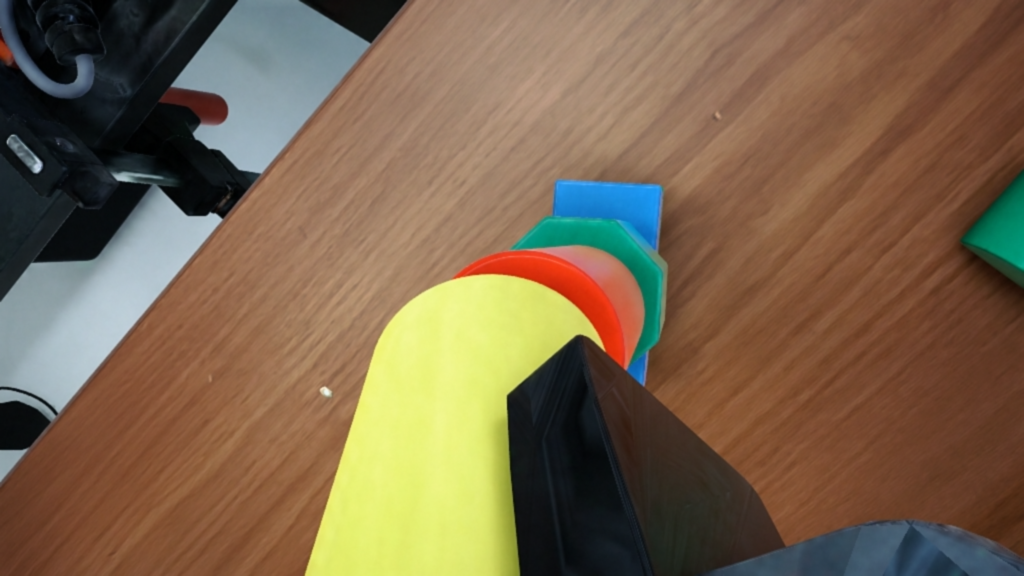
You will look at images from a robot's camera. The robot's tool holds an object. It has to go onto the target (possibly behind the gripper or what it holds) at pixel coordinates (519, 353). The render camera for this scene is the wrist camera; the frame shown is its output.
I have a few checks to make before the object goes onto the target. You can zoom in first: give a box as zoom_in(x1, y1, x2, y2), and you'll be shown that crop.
zoom_in(260, 86, 750, 576)
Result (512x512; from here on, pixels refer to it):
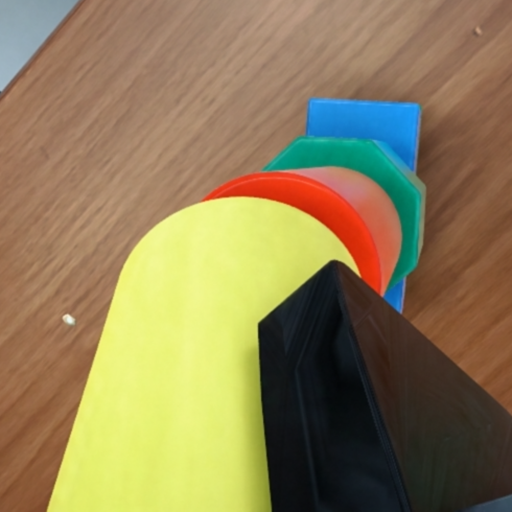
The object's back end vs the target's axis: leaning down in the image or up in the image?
down
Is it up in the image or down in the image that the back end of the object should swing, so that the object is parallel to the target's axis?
up
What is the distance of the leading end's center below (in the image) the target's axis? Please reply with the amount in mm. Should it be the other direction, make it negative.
1.5
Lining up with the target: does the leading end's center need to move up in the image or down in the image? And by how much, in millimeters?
1.5 mm up
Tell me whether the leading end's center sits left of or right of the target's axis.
left
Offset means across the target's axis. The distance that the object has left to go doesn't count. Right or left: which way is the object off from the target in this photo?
It's off to the left.
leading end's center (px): (240, 310)
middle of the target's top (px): (271, 279)
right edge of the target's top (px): (381, 283)
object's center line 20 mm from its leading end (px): (242, 412)
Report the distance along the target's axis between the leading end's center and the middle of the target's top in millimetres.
Unclear when looking along the axis: about 7 to 19 mm. A side view would help.
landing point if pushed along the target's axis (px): (266, 290)
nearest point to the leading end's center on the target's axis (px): (246, 297)
